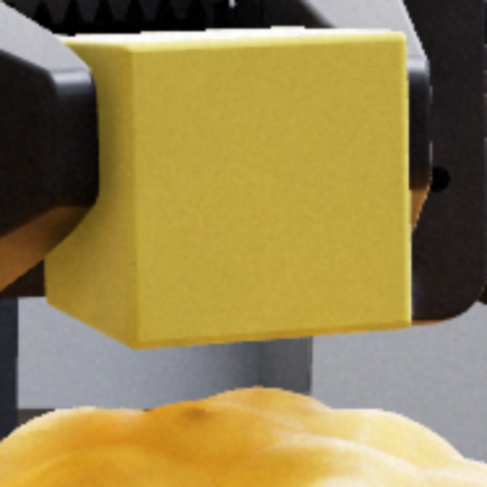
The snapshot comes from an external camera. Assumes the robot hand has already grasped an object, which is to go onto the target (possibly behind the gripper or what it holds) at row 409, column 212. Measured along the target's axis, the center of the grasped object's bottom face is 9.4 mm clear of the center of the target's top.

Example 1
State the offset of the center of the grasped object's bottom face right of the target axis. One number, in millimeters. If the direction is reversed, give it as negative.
+0.4

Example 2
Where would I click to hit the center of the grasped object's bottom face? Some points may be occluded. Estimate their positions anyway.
[219, 317]

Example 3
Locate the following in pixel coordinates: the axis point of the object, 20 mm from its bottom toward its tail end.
[213, 87]

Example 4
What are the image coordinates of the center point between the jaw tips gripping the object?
[266, 143]

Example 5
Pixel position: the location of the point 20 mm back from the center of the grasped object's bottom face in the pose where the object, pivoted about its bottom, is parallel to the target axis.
[224, 90]

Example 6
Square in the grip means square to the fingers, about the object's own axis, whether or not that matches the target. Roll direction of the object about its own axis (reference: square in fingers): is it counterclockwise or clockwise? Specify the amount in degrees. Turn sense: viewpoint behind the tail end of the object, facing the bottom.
counterclockwise, 5 degrees

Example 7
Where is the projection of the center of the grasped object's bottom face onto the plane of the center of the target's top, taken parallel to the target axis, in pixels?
[216, 420]

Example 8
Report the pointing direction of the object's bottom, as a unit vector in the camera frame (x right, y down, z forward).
[0.03, 1.00, 0.06]

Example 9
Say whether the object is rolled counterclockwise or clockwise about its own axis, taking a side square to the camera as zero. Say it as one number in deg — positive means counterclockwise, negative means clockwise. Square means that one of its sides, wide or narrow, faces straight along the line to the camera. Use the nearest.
+21

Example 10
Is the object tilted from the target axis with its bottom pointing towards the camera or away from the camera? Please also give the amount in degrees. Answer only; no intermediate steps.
towards, 7 degrees

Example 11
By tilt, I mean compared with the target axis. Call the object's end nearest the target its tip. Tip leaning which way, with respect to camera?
Toward the camera.

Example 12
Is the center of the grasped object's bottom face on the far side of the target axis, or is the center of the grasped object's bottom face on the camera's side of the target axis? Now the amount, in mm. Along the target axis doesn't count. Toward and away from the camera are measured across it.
camera's side, 2.8 mm

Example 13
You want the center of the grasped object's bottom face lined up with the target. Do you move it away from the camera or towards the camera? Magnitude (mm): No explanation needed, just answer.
away, 2.8 mm

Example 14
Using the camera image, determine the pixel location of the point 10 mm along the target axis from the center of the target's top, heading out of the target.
[214, 301]
